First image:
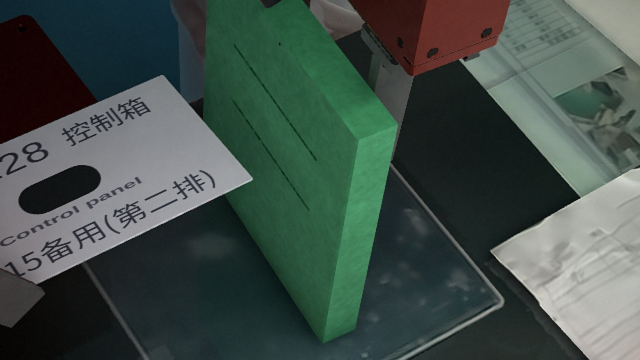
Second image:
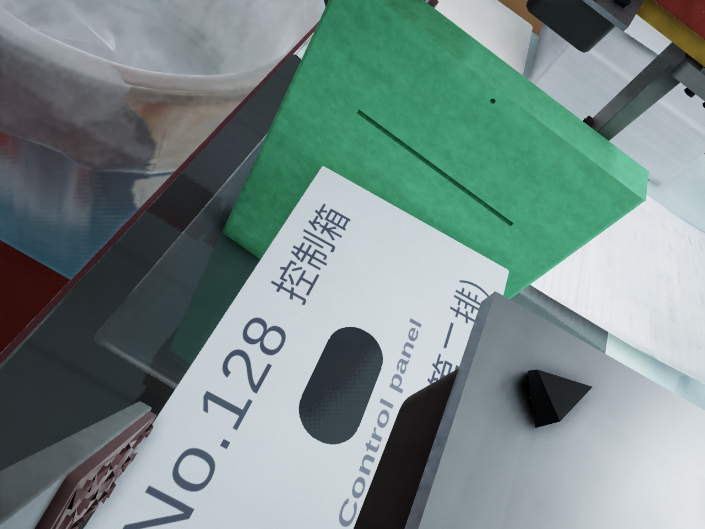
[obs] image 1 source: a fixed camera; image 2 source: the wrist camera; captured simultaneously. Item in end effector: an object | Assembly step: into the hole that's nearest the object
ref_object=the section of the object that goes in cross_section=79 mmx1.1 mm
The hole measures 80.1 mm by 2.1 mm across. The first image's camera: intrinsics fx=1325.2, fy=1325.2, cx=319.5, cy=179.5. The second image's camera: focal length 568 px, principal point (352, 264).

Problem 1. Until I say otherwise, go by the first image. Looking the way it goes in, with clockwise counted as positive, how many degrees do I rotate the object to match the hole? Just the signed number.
+5
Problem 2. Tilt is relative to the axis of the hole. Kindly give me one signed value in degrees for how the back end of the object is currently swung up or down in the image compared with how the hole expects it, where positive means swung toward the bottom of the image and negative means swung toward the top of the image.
+4°
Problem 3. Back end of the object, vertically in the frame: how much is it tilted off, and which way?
4°, down
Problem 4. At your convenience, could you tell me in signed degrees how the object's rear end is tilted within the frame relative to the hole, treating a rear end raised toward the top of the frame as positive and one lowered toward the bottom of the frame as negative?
-4°
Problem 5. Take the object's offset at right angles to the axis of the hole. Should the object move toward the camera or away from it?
away
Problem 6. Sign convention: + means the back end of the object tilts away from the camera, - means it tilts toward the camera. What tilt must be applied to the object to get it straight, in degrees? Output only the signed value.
+2
